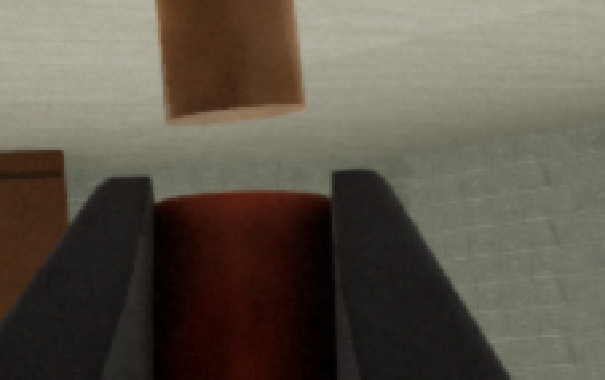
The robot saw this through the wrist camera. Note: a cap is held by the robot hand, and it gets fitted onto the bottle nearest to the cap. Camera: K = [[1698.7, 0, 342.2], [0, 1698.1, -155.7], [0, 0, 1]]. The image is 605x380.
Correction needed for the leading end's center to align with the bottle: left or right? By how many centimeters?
0.0 cm
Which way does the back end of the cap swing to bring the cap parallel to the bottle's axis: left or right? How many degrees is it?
right, 5°
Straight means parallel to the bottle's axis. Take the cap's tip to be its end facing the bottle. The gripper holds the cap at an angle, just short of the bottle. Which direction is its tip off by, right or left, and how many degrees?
Right, 5 degrees
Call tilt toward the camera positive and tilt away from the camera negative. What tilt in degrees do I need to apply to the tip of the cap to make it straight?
+3°
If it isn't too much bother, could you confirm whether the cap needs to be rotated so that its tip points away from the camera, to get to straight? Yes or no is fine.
No
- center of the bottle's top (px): (236, 115)
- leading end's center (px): (243, 198)
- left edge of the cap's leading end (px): (145, 201)
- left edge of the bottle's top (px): (165, 123)
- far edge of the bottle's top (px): (236, 122)
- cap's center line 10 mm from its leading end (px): (245, 359)
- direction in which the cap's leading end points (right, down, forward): [-0.03, -0.95, 0.30]
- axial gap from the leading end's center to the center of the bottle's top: 0.5 cm
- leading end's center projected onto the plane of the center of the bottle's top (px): (235, 115)
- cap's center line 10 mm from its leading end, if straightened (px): (259, 358)
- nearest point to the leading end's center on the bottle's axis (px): (244, 198)
